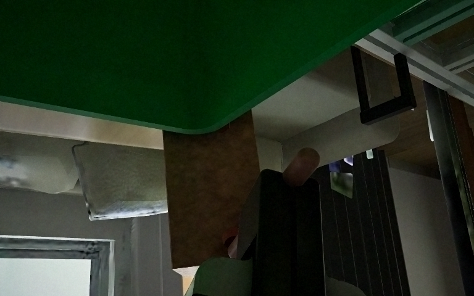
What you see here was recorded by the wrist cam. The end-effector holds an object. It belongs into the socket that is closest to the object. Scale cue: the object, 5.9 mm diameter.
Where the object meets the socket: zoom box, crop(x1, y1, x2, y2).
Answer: crop(180, 196, 280, 296)
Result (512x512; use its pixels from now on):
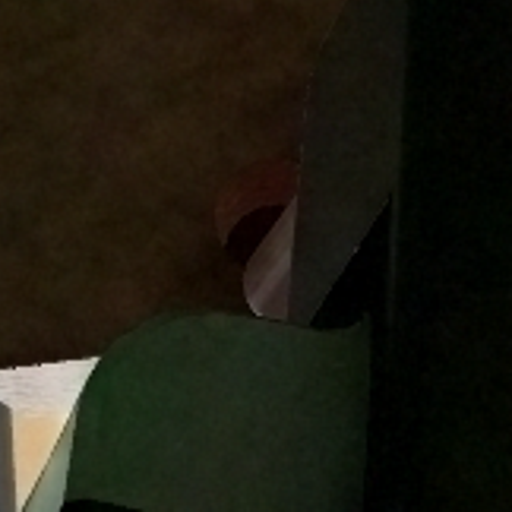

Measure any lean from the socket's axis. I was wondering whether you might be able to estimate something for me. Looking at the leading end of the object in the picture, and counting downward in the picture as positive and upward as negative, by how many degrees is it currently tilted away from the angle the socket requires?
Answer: +14°

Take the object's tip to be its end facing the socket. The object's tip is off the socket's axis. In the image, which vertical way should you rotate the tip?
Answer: Up

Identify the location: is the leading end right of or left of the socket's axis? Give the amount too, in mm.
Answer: 0.2 mm right

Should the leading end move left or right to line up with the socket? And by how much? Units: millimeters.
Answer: 0.2 mm left

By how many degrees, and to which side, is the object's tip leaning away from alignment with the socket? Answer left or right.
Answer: 16 degrees, left

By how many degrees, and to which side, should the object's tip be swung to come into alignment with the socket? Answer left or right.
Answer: 16 degrees, right

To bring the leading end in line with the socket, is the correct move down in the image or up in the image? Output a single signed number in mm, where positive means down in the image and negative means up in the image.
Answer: -5.5

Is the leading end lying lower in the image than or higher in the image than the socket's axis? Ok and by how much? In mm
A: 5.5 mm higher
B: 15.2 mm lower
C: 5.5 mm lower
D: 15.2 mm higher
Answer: C

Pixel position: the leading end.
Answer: (277, 293)

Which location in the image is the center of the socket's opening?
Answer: (274, 216)

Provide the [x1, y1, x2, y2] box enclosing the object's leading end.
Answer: [237, 253, 318, 334]

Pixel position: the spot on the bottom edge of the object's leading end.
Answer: (280, 334)

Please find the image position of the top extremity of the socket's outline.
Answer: (274, 157)

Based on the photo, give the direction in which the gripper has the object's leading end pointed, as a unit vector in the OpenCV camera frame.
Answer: [-0.28, 0.54, 0.79]

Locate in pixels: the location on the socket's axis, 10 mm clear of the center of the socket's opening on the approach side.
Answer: (274, 194)

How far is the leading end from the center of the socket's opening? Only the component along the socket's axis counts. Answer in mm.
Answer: Hard to tell when looking along the axis: probably 0 to 6 mm. A side view would help.
